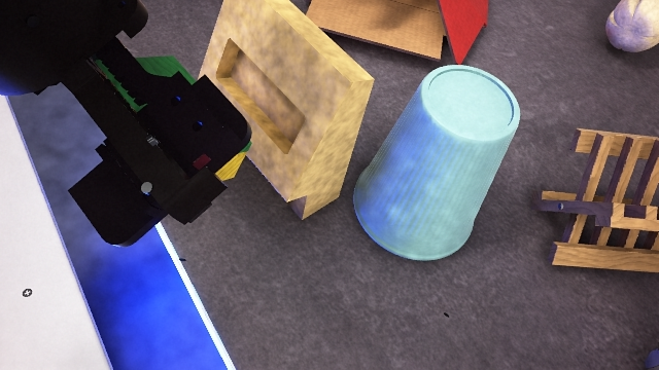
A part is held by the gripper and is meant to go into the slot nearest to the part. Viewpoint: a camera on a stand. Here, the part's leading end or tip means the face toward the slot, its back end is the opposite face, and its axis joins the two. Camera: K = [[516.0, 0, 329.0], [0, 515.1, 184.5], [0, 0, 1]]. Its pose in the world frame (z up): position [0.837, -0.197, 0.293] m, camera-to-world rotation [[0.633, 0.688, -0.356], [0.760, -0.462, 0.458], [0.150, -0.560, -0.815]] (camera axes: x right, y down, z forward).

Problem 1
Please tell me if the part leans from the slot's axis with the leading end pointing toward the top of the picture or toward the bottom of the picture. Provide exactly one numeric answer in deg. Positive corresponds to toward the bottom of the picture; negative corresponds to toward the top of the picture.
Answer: -1

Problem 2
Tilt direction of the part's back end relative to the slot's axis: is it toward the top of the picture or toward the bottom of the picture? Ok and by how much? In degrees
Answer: down, 1 degree

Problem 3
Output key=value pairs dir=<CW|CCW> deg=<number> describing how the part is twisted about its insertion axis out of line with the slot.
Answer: dir=CW deg=2

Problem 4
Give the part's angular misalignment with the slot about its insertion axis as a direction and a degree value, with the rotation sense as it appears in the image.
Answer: clockwise 2 deg

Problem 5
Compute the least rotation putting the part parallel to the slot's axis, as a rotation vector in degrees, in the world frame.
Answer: [2, -1, -3]

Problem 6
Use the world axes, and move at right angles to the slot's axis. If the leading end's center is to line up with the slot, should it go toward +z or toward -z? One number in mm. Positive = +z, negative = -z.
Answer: 9

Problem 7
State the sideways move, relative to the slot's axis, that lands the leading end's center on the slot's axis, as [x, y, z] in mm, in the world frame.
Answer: [-0.2, 3.4, 8.5]

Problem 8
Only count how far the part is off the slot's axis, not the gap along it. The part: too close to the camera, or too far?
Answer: Too far

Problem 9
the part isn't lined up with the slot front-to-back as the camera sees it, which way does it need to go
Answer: forward, toward the camera

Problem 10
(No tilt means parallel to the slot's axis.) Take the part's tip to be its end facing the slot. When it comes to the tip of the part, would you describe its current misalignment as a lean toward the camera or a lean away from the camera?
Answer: Away

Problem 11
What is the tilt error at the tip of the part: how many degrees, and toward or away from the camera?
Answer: 4° away from the camera

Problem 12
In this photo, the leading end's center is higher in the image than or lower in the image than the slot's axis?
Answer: lower

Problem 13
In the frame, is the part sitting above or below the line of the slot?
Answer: Below
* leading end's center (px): (204, 115)
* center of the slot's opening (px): (257, 95)
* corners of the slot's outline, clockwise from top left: (228, 36), (306, 117), (286, 156), (214, 76)
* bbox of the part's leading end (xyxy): [160, 53, 254, 178]
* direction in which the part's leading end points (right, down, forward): [0.60, -0.24, 0.77]
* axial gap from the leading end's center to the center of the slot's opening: 34 mm
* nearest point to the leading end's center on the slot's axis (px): (208, 101)
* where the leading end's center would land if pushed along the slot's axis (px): (252, 108)
